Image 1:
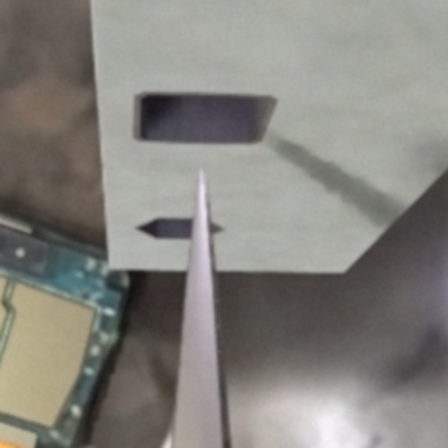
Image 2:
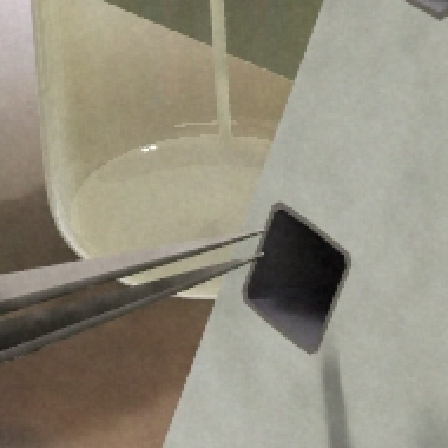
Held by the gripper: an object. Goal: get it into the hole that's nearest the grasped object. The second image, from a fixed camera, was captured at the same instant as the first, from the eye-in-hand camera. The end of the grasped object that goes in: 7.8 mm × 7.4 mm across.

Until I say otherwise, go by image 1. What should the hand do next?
Tilt the object's tail end 13° toward the viewer, pivoting on its leading end. Turn it 12° clockwise, as seen from its tail end. Shift the object 4.7 mm away from the viewer. Then push it straight in.
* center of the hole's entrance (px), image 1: (201, 120)
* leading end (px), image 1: (202, 170)
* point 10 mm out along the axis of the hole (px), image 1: (202, 210)
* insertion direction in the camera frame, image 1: [0.00, -1.00, 0.06]
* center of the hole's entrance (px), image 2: (295, 277)
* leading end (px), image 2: (263, 242)
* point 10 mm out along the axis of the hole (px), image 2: (235, 280)
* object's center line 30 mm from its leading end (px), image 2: (50, 303)
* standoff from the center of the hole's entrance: 7.2 mm
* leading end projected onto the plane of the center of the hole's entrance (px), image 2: (306, 242)
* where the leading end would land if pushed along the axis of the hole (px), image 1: (202, 102)
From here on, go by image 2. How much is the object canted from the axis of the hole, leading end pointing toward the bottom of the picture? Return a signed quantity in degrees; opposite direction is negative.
-12
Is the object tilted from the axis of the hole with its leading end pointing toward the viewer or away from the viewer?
toward
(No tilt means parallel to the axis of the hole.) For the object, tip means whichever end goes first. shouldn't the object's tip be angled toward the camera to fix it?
no
